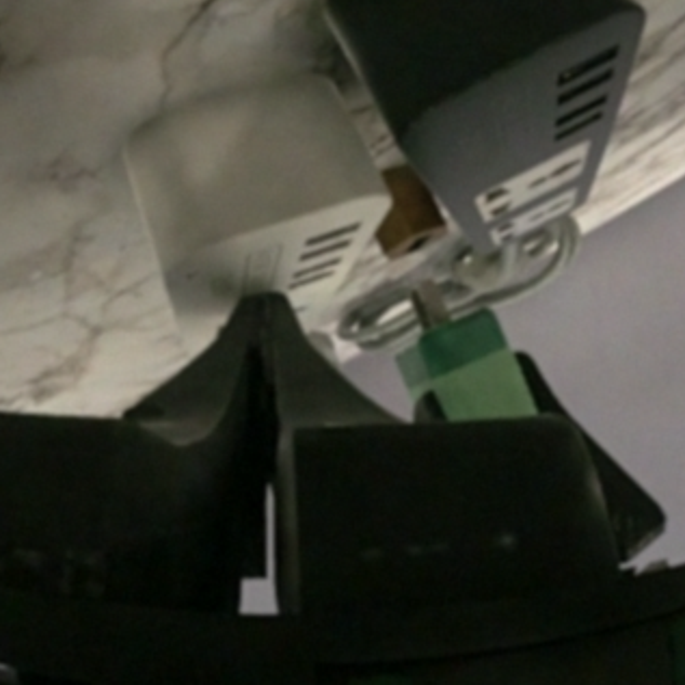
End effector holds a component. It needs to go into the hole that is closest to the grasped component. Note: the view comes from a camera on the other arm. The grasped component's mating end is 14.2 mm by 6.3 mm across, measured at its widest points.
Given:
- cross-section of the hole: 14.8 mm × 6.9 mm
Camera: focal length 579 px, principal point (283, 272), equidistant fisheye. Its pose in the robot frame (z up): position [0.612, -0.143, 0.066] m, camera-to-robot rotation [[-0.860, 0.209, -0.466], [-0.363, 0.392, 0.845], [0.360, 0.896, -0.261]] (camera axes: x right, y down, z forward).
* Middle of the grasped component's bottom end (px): (419, 284)
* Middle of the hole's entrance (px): (417, 244)
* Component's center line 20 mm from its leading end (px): (443, 341)
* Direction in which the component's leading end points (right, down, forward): [-0.35, -0.90, 0.26]
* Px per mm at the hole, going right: 3.0
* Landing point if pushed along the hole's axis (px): (403, 249)
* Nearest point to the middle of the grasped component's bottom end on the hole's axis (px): (434, 279)

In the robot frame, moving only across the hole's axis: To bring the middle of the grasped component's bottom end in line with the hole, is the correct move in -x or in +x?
-x

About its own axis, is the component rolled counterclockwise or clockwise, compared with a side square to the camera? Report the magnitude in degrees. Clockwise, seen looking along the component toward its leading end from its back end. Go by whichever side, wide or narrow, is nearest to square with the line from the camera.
19° clockwise

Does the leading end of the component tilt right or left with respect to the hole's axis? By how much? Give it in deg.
1° right

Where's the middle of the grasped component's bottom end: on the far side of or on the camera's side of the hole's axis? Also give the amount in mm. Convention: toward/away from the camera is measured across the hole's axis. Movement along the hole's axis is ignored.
Unclear from this view: somewhere between 11.0 mm to the camera's side and 3.0 mm to the far side. A closer look or another angle would help.

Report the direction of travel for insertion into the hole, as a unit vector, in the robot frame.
[0.00, 0.00, -1.00]

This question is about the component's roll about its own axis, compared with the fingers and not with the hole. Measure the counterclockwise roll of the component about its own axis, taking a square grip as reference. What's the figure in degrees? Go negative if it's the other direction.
10

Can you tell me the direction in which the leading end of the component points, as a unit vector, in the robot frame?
[-0.01, -0.01, -1.00]
